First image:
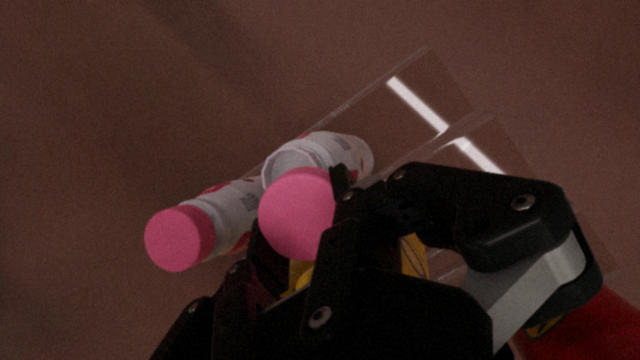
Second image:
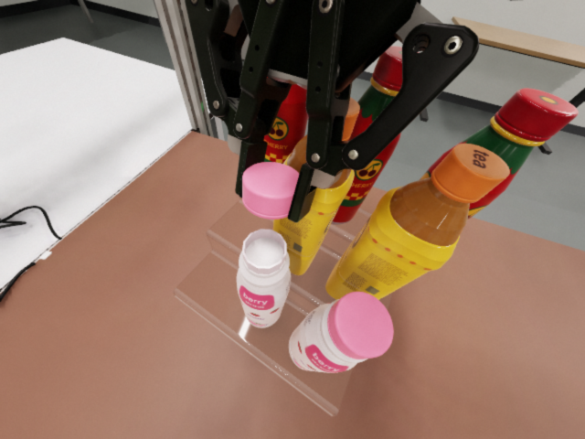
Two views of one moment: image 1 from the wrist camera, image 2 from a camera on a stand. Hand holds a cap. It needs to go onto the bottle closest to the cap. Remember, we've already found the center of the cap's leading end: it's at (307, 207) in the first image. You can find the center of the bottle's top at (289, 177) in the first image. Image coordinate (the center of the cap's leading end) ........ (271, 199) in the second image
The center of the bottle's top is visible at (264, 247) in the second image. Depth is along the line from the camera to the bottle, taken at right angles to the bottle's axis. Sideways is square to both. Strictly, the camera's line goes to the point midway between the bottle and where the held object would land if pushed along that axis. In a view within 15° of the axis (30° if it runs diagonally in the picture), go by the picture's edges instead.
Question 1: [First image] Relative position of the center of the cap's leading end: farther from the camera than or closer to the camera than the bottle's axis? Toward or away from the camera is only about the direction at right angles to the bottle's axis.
closer
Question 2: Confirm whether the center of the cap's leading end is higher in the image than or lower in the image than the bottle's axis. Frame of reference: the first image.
lower
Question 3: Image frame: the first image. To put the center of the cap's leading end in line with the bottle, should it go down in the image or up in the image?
up
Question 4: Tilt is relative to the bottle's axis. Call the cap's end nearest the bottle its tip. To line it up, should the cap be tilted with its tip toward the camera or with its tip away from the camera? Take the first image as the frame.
Tilt it 5.3° with its tip toward the camera.
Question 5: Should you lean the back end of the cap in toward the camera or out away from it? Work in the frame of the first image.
away
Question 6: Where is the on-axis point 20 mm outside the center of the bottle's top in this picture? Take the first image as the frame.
(277, 180)
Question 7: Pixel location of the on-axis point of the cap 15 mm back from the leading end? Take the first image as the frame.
(303, 216)
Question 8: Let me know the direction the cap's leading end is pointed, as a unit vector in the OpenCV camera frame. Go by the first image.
[0.10, -0.18, 0.98]
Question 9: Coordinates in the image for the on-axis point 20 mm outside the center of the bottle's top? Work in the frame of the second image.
(265, 234)
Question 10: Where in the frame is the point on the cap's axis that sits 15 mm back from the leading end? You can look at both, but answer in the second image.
(272, 182)
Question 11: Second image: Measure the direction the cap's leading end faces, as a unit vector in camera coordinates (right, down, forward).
[-0.14, 0.69, 0.71]
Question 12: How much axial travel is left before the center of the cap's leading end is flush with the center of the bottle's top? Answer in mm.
30.6 mm
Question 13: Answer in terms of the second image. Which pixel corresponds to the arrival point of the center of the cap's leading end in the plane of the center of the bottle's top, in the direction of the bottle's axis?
(270, 224)
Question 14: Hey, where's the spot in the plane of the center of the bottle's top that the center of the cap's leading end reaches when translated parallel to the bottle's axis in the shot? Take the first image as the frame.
(322, 198)
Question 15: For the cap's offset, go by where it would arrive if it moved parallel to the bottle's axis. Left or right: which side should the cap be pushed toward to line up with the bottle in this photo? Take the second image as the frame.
left
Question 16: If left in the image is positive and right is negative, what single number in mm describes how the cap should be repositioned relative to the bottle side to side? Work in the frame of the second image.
+3.2 mm
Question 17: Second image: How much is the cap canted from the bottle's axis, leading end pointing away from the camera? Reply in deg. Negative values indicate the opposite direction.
-9.1
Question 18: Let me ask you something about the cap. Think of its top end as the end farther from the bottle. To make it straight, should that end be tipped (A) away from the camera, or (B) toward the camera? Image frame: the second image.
B
